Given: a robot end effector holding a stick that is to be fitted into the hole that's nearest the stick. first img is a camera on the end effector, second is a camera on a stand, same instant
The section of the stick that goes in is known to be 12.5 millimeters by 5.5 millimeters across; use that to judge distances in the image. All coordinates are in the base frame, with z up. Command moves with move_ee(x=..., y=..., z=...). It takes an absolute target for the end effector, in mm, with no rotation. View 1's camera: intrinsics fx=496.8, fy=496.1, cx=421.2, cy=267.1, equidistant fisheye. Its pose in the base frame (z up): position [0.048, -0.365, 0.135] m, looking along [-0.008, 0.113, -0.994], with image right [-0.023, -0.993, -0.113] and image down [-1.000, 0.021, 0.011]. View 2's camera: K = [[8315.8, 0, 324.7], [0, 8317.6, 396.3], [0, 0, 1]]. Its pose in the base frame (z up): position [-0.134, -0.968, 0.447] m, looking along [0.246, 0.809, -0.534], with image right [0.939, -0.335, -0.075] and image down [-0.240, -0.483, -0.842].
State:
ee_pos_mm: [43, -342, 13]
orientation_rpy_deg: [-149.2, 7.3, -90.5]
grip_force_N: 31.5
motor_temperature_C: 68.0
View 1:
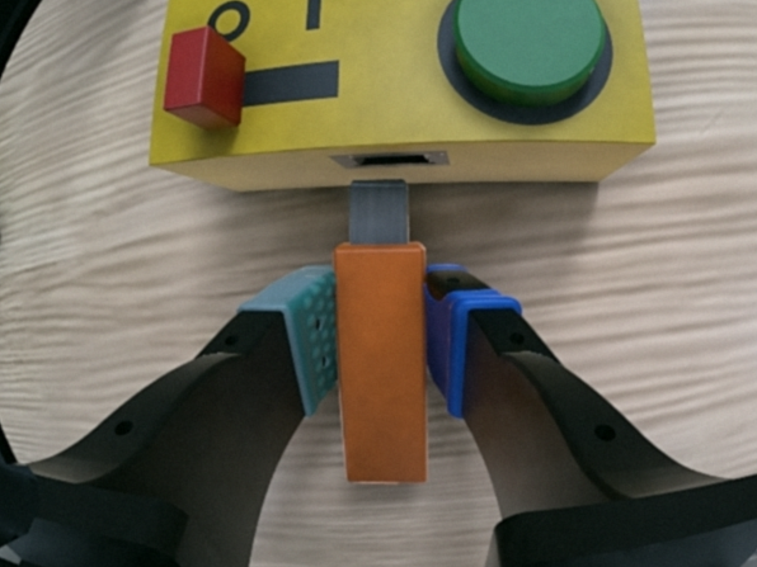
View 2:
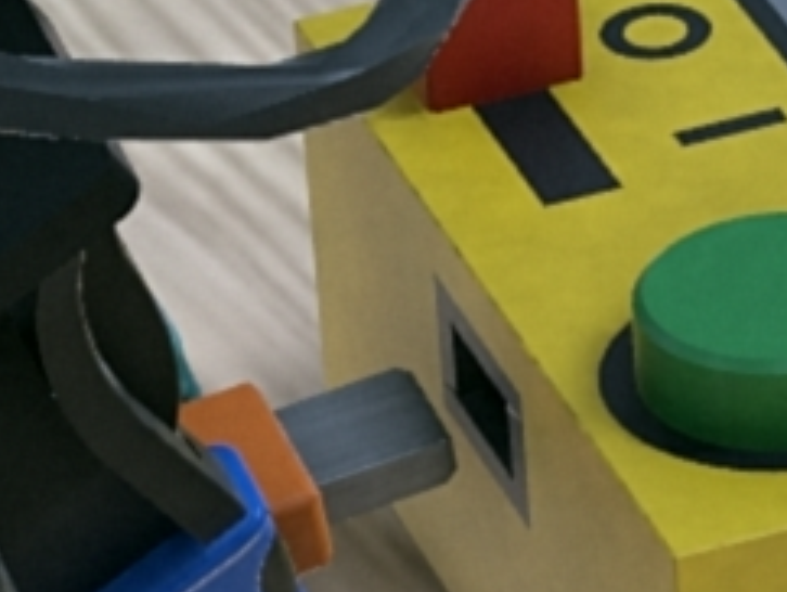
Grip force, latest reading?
31.5 N

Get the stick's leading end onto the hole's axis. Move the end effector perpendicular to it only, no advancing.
move_ee(x=43, y=-345, z=16)
